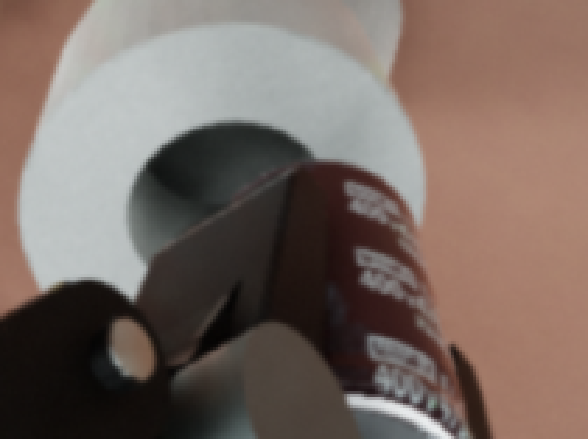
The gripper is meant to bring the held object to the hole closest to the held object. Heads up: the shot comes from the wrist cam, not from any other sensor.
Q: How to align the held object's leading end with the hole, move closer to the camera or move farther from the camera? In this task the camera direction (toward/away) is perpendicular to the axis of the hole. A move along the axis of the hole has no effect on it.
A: Farther
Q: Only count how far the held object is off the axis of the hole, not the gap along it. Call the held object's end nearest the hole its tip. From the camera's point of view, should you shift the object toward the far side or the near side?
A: The far side
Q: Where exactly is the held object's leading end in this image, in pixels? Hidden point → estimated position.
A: (315, 248)
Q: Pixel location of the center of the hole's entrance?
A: (231, 212)
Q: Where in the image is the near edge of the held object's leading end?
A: (303, 157)
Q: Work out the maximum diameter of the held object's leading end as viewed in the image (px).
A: 208
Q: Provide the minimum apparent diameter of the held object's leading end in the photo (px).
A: 174
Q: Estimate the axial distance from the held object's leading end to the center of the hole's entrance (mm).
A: 17
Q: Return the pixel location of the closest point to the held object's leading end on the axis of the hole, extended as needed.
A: (236, 271)
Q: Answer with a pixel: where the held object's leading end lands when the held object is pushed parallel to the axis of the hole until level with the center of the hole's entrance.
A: (302, 191)
